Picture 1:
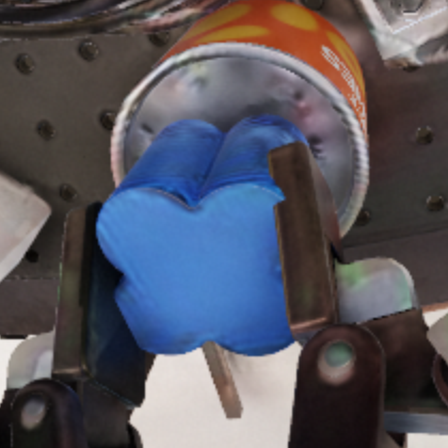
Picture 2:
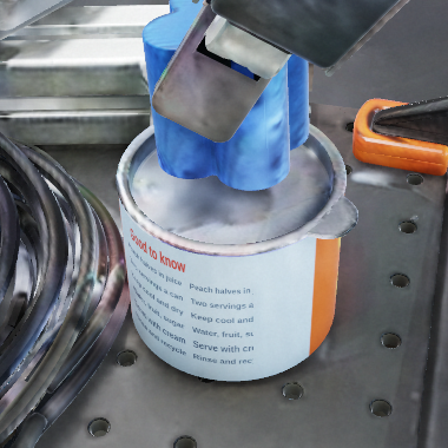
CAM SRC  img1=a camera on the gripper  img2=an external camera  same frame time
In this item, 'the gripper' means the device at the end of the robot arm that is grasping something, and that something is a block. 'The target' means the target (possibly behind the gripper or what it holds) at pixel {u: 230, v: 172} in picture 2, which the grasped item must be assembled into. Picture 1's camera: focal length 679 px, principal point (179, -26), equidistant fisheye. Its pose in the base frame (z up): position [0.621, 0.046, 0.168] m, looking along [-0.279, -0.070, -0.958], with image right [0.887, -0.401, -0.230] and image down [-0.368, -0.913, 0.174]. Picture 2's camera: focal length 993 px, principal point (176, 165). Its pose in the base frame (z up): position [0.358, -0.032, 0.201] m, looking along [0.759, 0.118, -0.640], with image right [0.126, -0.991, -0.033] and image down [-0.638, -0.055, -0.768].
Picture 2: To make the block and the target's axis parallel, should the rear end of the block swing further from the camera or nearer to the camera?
Nearer
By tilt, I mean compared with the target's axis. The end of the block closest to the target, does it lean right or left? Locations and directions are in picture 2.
It leans right.
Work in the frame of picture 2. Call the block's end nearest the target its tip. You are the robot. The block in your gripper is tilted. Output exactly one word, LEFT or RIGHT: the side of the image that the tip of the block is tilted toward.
RIGHT
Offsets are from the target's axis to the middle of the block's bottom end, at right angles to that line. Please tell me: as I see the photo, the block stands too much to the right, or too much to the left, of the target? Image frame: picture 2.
Too much to the right
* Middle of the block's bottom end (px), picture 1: (232, 191)
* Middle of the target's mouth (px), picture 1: (235, 170)
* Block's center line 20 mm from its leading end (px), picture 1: (219, 228)
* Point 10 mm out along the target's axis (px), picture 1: (229, 188)
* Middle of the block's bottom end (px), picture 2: (234, 145)
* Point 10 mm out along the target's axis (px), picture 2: (230, 144)
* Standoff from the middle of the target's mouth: 9 mm
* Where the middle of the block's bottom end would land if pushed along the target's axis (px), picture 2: (234, 171)
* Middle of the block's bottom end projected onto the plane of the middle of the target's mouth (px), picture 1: (238, 173)
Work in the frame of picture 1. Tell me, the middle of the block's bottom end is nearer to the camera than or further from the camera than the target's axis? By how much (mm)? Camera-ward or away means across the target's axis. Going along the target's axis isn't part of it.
1 mm further
